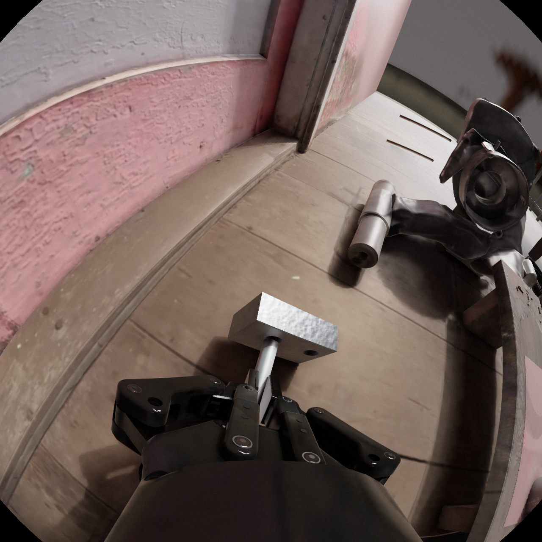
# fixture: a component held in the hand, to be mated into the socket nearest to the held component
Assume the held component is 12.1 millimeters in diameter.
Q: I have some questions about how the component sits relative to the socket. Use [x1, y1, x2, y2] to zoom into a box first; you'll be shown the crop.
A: [210, 330, 310, 430]
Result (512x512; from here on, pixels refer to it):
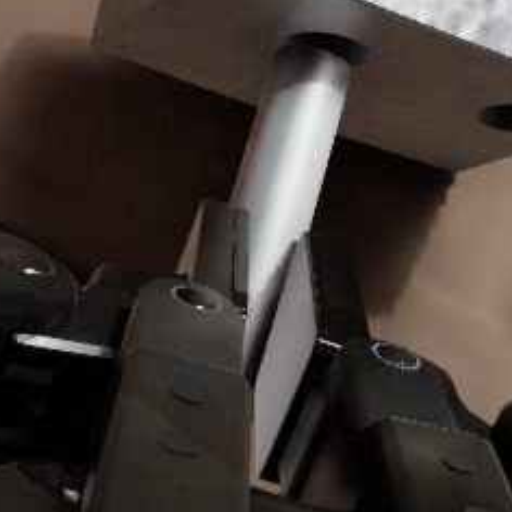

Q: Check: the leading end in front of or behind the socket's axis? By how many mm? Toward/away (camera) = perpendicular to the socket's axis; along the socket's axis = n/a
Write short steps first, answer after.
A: Leading end at (314, 60), socket at (326, 50)
Gap along the axis ≈ 2.1 mm
Pushed straight in, it lands at (316, 48)
Its miss has a component of 0.3 px toward the viewer
Scale that way ≈ 2.39 px/mm
Offset = 0.3 / 2.39 = 0.1 mm
Final answer: In front, 0.1 mm

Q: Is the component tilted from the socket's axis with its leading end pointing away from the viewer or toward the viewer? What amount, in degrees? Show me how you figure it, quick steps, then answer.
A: If it were straight, the component would be seen about 69° from end-on
It's seen about 69° from end-on
Its tail end leans 69 - 69 = 0°
Final answer: 0°

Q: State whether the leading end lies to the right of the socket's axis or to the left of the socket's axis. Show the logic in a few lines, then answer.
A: Leading end at (314, 60), socket at (326, 50)
Gap along the axis ≈ 2.1 mm
Pushed straight in, it lands at (316, 48)
Its miss has a component of 10.5 px to the left
Scale that way ≈ 6.44 px/mm
Offset = 10.5 / 6.44 = 1.6 mm
Final answer: Left

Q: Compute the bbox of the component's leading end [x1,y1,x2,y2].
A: [276, 43, 351, 76]

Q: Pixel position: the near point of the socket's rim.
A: (329, 33)

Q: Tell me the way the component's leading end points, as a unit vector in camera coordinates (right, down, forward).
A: [0.25, -0.76, 0.60]

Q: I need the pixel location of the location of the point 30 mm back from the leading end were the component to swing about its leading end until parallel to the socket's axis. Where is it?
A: (283, 245)
